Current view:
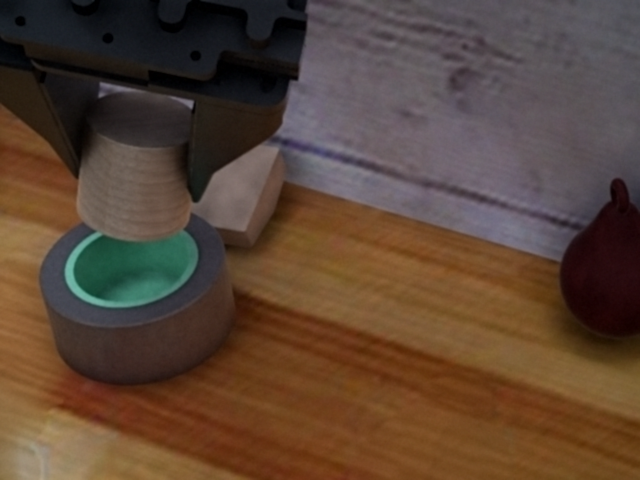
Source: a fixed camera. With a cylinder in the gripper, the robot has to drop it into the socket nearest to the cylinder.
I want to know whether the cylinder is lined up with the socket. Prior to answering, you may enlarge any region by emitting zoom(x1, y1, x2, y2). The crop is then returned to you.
zoom(20, 80, 320, 380)
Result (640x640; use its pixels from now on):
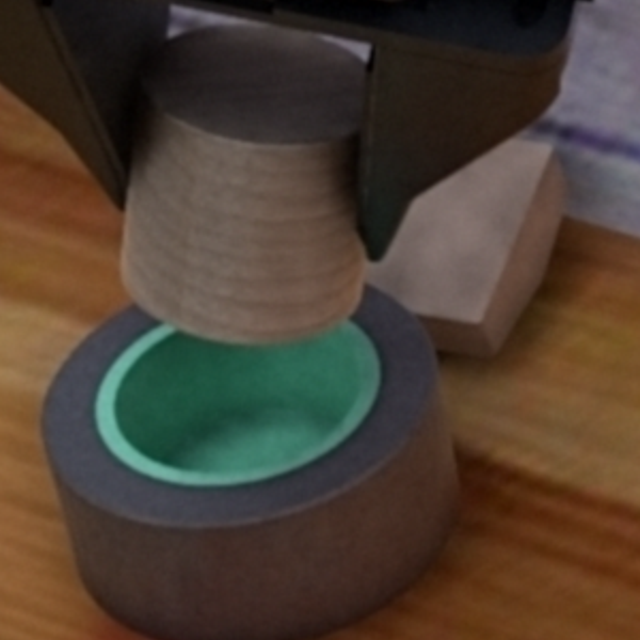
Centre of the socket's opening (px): (238, 389)
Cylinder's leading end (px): (241, 280)
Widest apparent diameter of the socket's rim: 252 px
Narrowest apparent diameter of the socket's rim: 157 px
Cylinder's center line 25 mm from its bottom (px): (260, 110)
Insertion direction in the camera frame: [0.11, 0.77, 0.63]
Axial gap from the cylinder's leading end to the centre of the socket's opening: 1.78 cm
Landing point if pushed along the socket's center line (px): (264, 387)
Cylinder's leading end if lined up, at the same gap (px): (214, 283)

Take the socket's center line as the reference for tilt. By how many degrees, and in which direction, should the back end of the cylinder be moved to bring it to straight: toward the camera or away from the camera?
4°, toward the camera

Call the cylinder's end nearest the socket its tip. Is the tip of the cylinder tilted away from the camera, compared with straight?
No

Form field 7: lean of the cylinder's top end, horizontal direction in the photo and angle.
Right, 16°

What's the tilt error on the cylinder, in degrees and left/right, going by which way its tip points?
16° left
